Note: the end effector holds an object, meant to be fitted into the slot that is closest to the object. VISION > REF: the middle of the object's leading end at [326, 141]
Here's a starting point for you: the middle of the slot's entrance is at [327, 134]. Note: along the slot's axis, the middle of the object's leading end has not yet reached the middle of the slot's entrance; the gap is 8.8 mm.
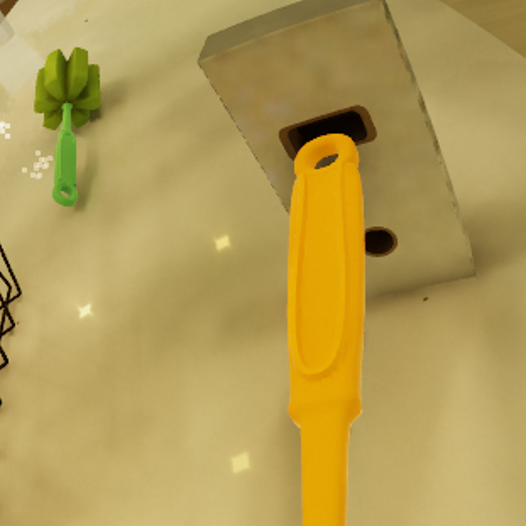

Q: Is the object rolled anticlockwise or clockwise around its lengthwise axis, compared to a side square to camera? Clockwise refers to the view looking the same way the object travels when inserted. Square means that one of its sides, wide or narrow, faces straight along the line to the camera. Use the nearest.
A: Anticlockwise
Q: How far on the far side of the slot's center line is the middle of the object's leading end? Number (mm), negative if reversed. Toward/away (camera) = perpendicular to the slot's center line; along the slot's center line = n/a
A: -2.0
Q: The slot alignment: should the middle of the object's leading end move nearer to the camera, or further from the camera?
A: Further
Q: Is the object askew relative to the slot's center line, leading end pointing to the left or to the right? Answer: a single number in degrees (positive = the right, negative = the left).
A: 0
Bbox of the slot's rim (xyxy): [288, 110, 366, 156]
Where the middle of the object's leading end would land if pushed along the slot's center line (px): [326, 128]
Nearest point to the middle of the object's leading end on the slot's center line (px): [327, 147]
